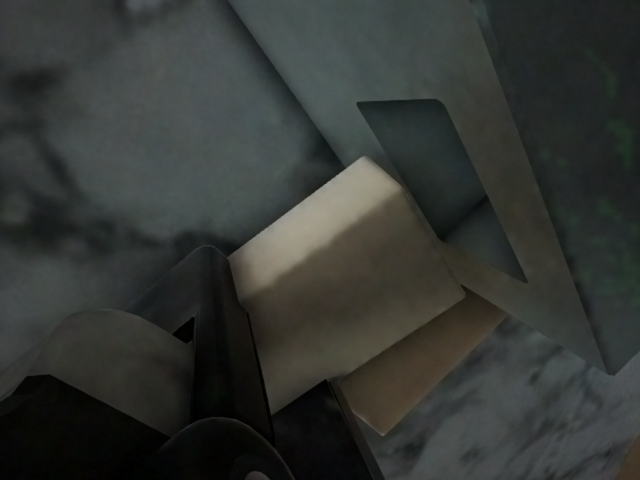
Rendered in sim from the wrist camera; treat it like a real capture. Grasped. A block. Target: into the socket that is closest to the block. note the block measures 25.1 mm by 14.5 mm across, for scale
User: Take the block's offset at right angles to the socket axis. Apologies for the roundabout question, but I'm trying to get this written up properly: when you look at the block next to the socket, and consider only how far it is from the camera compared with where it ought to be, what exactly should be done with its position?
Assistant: Move it closer to the camera

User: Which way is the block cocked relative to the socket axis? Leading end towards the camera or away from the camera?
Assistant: Towards

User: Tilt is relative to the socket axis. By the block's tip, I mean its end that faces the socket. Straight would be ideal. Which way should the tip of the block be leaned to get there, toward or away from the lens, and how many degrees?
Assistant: Away from the lens, 9°

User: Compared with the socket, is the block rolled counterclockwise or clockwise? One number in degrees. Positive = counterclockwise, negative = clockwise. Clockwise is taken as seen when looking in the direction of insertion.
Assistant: -3

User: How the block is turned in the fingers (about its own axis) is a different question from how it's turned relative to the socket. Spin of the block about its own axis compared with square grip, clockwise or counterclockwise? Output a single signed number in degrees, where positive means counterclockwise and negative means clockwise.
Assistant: -3
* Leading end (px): [417, 225]
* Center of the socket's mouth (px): [440, 191]
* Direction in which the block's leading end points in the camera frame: [0.80, -0.58, -0.13]
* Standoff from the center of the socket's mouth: 3 mm
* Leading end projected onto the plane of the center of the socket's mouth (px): [431, 213]
